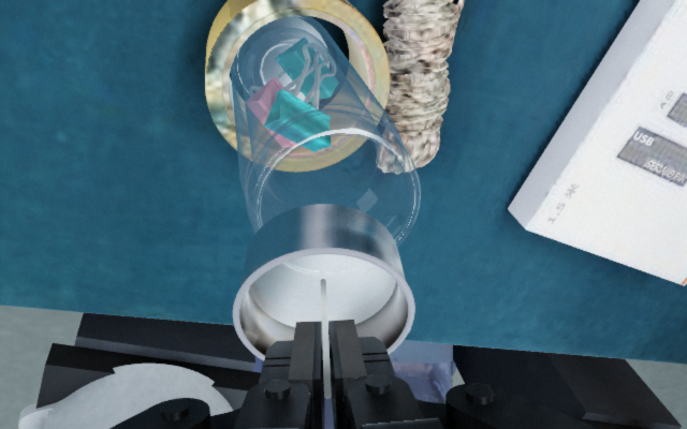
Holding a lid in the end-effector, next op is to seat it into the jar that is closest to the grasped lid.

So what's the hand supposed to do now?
Swing the lid's back end 9° right and 5° to the near side, pivoting on its leading end. Shift the lid 10.8 mm right. Then slide it straight in.
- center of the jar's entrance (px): (338, 207)
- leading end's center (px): (322, 265)
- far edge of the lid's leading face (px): (341, 316)
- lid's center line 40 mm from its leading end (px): (326, 372)
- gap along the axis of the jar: 30.0 mm
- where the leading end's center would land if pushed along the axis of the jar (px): (308, 217)
